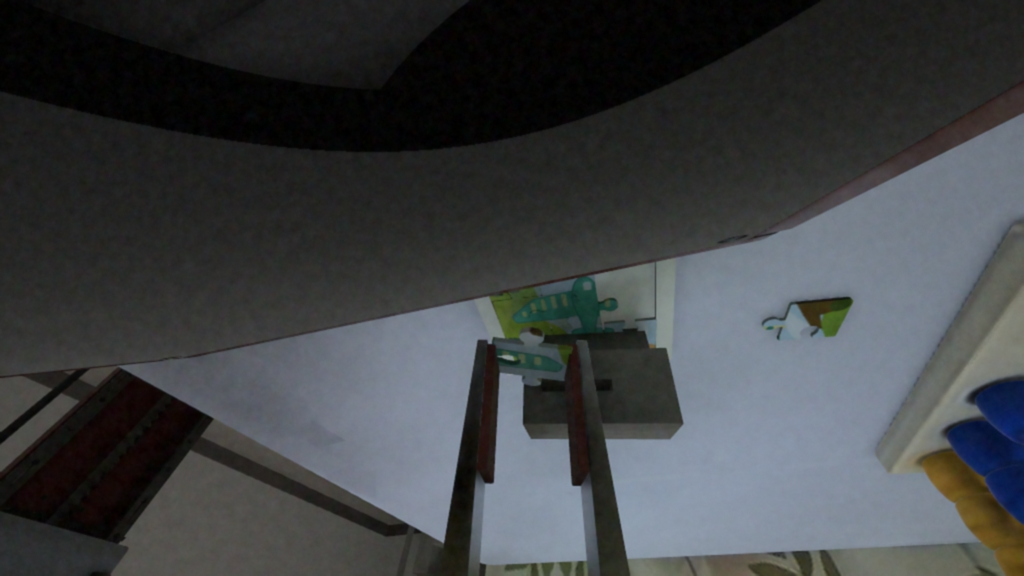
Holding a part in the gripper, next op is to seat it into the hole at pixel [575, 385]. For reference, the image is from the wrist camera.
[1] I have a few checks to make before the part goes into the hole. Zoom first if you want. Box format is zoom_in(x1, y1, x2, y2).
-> zoom_in(390, 200, 680, 490)
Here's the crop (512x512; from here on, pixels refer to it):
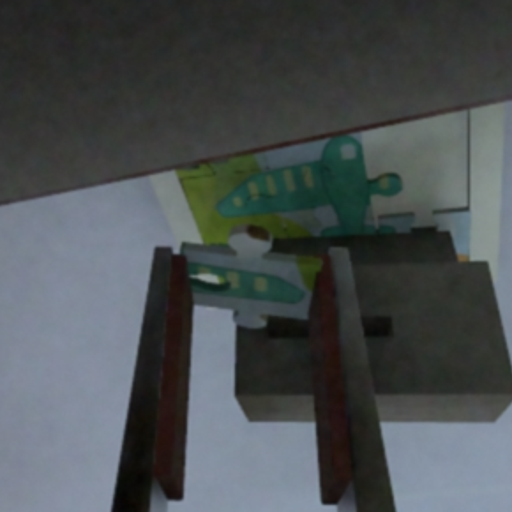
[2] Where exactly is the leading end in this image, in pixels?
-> (249, 324)
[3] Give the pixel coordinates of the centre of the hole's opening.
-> (327, 327)
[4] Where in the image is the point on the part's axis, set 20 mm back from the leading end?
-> (250, 291)
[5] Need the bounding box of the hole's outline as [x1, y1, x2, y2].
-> [263, 316, 393, 338]
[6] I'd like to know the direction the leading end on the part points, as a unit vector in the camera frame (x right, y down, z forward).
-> [0.04, 0.58, 0.81]
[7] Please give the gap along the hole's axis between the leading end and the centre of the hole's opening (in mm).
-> 2.0 mm
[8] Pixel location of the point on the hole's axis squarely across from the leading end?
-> (327, 324)
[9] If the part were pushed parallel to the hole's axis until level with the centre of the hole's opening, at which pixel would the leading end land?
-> (250, 326)
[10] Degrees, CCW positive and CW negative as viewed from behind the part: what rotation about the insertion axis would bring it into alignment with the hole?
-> 6°
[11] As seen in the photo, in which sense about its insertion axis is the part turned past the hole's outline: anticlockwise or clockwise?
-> clockwise
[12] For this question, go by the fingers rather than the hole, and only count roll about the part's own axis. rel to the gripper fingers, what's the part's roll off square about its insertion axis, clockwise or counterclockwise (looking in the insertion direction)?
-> clockwise
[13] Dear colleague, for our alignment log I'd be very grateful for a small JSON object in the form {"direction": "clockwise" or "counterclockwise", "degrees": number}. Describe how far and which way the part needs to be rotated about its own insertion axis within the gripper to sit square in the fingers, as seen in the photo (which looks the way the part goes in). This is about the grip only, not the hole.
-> {"direction": "counterclockwise", "degrees": 7}
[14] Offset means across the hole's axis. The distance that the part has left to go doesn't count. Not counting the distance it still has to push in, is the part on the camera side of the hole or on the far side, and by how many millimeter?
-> On the far side, 4.0 mm.
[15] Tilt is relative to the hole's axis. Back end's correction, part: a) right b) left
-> b
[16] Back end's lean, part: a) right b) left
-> a
